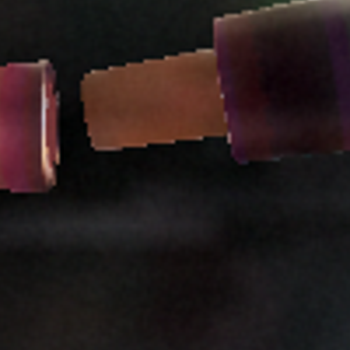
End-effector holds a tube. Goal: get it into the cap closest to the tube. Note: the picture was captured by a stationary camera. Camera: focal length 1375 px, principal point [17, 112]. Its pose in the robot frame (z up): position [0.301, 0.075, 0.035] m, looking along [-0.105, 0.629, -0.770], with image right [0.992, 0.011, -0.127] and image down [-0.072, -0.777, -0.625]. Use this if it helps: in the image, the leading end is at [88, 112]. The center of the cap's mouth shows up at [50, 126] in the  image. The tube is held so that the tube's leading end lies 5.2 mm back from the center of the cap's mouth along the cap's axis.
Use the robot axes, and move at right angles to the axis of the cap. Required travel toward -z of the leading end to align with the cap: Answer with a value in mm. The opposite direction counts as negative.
+0.1
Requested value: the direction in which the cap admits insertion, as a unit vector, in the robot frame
[-1.00, 0.08, 0.00]
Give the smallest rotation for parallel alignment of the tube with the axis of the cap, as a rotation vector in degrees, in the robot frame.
[1, 6, -6]
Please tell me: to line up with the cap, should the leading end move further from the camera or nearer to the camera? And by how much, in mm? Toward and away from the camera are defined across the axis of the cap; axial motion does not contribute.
Can't tell exactly from this view: somewhere between 15.0 mm nearer and 1.0 mm further. I'd look again from closer, or from another side.
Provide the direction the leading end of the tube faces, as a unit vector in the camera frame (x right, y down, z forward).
[-0.97, 0.16, 0.17]
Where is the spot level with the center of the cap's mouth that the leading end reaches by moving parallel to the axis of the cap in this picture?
[52, 112]
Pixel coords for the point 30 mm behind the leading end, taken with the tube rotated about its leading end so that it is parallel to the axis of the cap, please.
[303, 110]
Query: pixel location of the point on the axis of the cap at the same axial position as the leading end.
[87, 126]
